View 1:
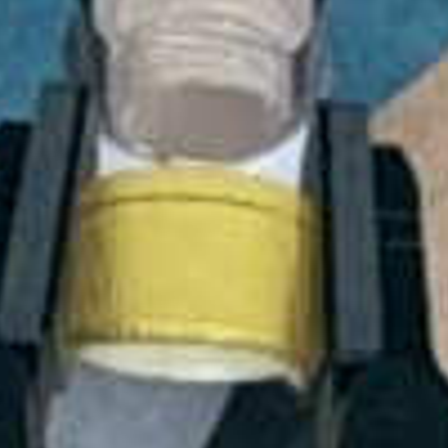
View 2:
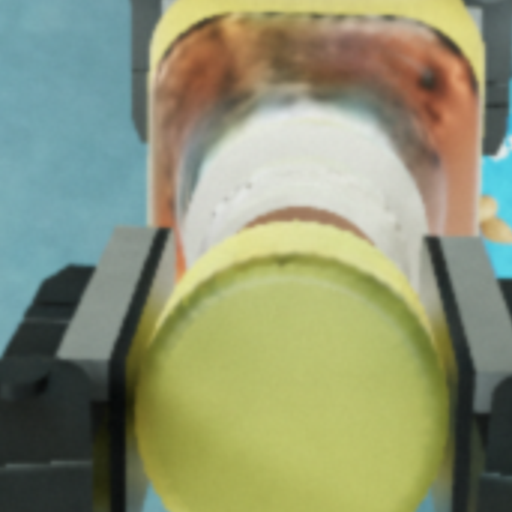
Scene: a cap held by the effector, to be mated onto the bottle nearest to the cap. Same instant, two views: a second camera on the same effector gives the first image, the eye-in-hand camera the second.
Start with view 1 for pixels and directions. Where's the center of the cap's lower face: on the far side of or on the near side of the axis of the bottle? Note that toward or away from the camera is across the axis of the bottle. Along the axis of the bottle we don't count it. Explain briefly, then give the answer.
View 1: leading end at [196, 204], bottle at [198, 125]
View 2: leading end at [294, 357], bottle at [300, 292]
Let g be the gap along the axis, d the offset away from view 1's camera, and s the offset to the right in view 1
s ≈ 0.1 mm
In view 1 it looks 10.6 mm out along the axis: 0.86 g + 0.51 d = 10.6
In view 2 it looks 7.1 mm out along the axis: 0.35 g - 0.93 d + 0.09 s = 7.1
Solving: g = 13.8 mm, d = -2.4 mm
Answer: near side

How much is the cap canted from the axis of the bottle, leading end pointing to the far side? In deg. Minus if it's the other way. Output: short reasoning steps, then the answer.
If it were straight, the cap would be seen about 64° from end-on
It's seen about 72° from end-on
Its tail end leans 72 - 64 = 8° to the far side, so its leading end points to the near side
Answer: -8

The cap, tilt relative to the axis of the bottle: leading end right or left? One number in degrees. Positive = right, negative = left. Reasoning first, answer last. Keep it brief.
Leading end at [196, 204]
20 mm back along its center line: [187, 352]
If it were straight, that would be at [192, 347]
The difference has a component of 4.8 px left
At about 8.03 px/mm, that's 4.8 / 8.03 = 0.6 mm
Its tail end leans asin(0.6 / 20) = 2° that way, so its leading end points right
Answer: 2

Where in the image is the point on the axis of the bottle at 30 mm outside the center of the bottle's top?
[191, 326]

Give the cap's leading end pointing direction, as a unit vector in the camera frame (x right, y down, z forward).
[0.05, -0.85, 0.53]

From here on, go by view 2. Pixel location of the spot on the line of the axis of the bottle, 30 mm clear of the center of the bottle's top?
[288, 399]

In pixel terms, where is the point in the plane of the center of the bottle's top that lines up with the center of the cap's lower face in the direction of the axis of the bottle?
[299, 312]

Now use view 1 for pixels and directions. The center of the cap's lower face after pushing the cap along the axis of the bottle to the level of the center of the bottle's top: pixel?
[199, 116]
